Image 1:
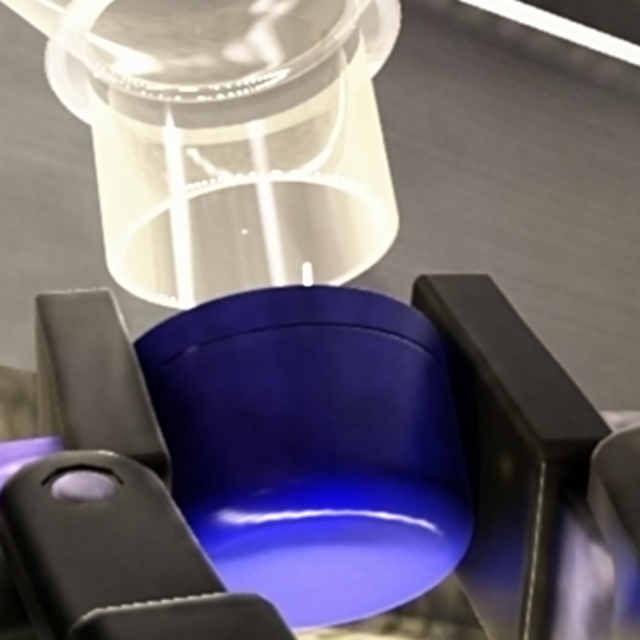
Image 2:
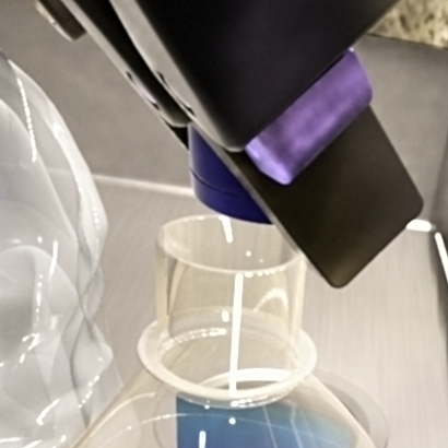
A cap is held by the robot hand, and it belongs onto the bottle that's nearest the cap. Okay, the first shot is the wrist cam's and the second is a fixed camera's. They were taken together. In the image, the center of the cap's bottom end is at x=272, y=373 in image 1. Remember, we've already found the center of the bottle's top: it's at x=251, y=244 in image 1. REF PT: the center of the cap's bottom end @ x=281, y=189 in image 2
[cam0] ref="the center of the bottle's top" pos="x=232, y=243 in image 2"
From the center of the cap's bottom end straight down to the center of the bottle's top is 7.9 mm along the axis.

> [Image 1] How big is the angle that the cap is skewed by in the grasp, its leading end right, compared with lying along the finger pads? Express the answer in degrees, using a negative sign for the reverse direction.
0
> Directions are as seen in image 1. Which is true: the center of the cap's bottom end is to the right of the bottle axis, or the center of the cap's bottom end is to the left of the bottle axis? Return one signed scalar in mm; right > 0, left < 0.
0.1
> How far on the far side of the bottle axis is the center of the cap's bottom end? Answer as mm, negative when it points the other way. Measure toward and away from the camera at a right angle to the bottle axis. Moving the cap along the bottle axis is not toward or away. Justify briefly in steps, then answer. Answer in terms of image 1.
Image 1: leading end at x=272, y=373, bottle at x=251, y=244
Image 2: leading end at x=281, y=189, bottle at x=232, y=243
Let g be the gap along the axis, d the offset away from image 1's camera, and s the offset to the right in image 1
s ≈ 0.1 mm
In image 1 it looks 11.8 mm out along the axis: 0.88 g + 0.47 d = 11.8
In image 2 it looks 8.0 mm across the axis (right is positive): 0.78 d - 0.62 s = 8.0
Solving: g = 7.9 mm, d = 10.3 mm
=> 10.3
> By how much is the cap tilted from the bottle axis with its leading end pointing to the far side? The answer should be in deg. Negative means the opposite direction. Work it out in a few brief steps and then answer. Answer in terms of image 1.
Leading end at x=272, y=373
10 mm back along its center line: x=289, y=472
If it were straight, that would be at x=288, y=476
The difference has a component of 4.0 px to the near side
At about 4.08 px/mm, that's 4.0 / 4.08 = 1.0 mm
Its rear end leans asin(1.0 / 10) = 6° that way, so its leading end points to the far side
=> 6
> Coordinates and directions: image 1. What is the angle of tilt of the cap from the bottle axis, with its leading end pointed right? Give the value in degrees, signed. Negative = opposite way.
-1
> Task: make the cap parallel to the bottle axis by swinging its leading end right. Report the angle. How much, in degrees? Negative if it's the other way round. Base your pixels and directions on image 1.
1
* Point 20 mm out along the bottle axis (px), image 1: x=283, y=456
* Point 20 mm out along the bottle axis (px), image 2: x=236, y=123
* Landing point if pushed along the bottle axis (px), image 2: x=278, y=232
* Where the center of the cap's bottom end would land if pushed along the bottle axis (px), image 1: x=260, y=296
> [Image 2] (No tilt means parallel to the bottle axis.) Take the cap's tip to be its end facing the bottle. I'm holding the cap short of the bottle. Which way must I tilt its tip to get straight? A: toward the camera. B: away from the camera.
A
